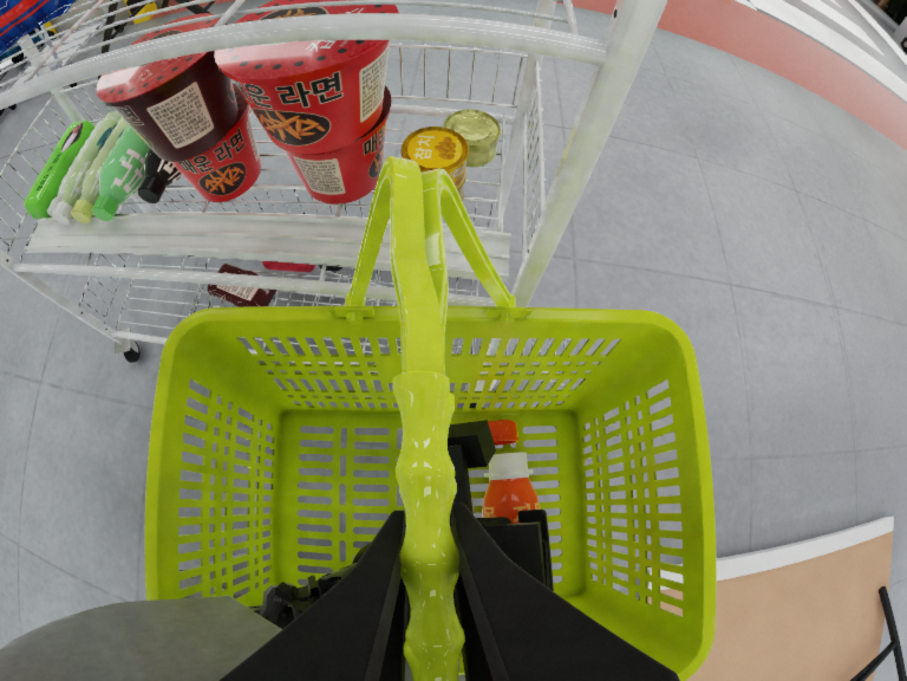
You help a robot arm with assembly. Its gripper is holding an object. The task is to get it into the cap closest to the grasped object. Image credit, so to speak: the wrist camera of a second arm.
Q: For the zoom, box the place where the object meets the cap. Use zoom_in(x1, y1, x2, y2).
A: zoom_in(450, 420, 570, 540)
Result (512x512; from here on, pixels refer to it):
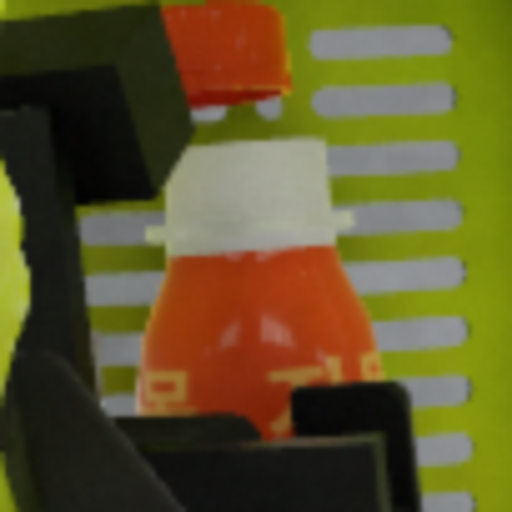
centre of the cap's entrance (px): [199, 100]
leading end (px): [243, 147]
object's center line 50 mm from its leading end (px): [260, 384]
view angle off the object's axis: 86 deg
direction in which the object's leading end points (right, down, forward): [-0.05, -0.94, 0.33]
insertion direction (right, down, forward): [-0.07, -0.94, 0.34]
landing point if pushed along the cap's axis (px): [239, 96]
